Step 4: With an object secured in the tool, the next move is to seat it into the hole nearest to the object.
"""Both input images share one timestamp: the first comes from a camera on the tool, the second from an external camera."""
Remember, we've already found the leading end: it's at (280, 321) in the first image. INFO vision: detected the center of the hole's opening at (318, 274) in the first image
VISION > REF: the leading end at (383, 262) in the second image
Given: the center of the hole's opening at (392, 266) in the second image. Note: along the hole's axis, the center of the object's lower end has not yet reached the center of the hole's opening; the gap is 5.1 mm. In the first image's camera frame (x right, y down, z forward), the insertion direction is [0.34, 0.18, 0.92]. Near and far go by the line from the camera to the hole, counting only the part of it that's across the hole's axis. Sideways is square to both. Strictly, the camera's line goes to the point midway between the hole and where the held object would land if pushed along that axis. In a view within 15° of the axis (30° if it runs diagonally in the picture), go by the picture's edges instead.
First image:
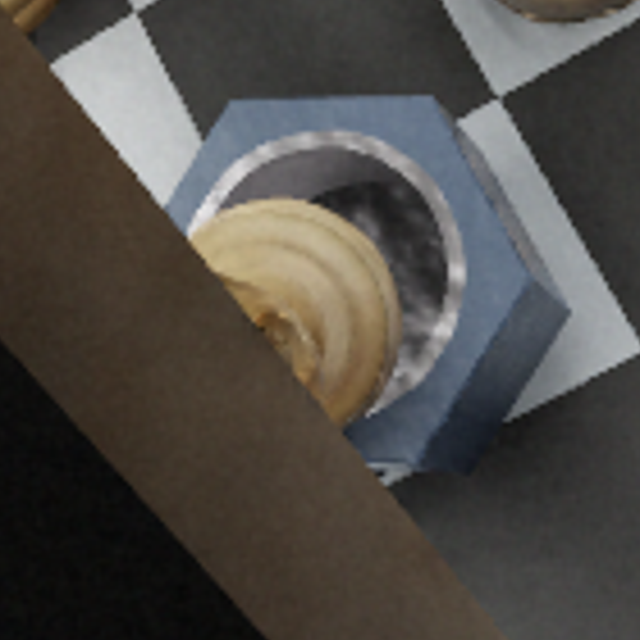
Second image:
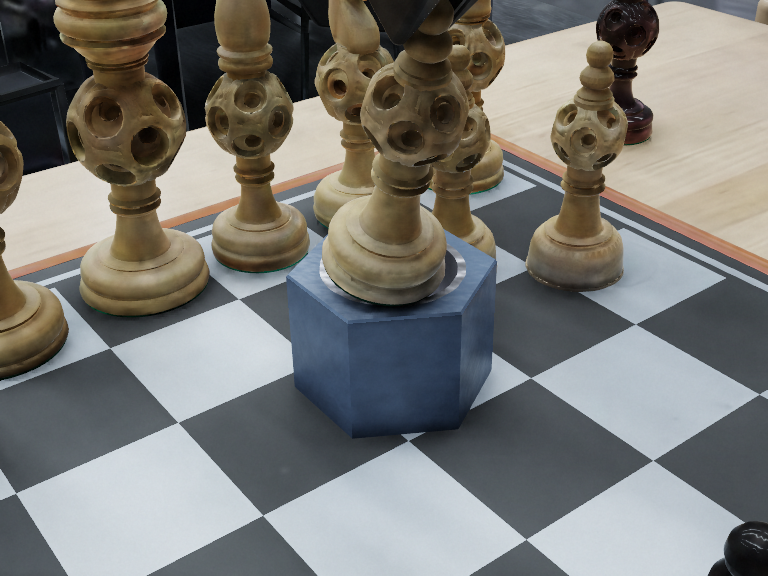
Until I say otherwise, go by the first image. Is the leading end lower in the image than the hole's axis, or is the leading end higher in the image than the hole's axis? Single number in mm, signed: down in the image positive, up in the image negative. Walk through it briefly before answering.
Leading end at (280, 321), hole at (318, 274)
Gap along the axis ≈ 5.1 mm
Pushed straight in, it lands at (292, 326)
Its miss has a component of 57.9 px down in the image
Scale that way ≈ 8.39 px/mm
Offset = 57.9 / 8.39 = 6.9 mm
Final answer: 6.9
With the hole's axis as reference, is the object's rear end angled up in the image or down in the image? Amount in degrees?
Down, 10 deg
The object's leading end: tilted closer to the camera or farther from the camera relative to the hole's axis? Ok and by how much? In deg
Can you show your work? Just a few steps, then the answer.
Leading end at (280, 321)
10 mm back along its center line: (264, 333)
If it were straight, that would be at (254, 311)
The difference has a component of 17.9 px closer to the camera
At about 8.6 px/mm, that's 17.9 / 8.6 = 2.1 mm
Its rear end leans asin(2.1 / 10) = 12° that way, so its leading end points farther from the camera
Final answer: Farther, 12 deg
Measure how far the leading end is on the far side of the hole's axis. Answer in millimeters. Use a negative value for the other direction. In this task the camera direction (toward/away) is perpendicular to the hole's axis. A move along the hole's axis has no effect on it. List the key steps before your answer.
The first image: leading end at (280, 321), hole at (318, 274)
The second image: leading end at (383, 262), hole at (392, 266)
Let g be the gap along the axis, d the offset away from the first image's camera, and s the offset downward in the first image
s ≈ 6.9 mm
In the first image it looks 1.4 mm out along the axis: 0.3 g + 0.95 d - 0.05 s = 1.4
In the second image it looks 1.0 mm out along the axis: 0.86 g + 0.14 d - 0.49 s = 1.0
Solving: g = 5.1 mm, d = 0.2 mm
Final answer: 0.2
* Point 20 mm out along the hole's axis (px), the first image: (269, 249)
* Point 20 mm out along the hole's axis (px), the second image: (391, 190)
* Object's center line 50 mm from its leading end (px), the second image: (418, 76)
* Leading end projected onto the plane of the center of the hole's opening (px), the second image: (383, 281)
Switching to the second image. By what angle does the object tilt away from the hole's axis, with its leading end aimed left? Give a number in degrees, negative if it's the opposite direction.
9
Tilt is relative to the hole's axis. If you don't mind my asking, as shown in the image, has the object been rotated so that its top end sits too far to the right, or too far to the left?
Its top end sits 9° too far to the right.
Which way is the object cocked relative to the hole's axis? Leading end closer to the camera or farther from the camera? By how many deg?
Farther, 13 deg
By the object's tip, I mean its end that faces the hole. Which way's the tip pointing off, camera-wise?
Away from the camera.
